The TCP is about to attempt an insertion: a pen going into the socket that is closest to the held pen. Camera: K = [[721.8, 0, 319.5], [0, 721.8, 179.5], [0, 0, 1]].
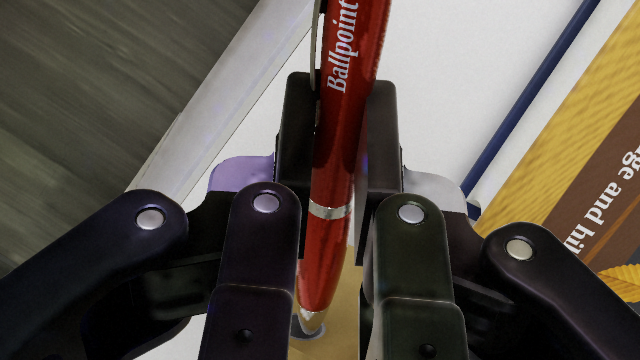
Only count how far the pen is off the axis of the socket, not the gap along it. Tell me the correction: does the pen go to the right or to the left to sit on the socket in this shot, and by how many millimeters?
To the left, 2.3 millimeters

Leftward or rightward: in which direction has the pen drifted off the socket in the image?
Rightward

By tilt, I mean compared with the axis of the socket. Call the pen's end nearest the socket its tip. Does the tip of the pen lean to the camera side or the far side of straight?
It leans to the far side, by 20°.

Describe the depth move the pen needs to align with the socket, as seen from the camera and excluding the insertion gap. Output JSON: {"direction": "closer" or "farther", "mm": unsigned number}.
{"direction": "farther", "mm": 3.4}

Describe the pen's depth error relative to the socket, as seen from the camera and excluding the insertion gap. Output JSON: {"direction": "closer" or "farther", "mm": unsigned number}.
{"direction": "closer", "mm": 3.4}
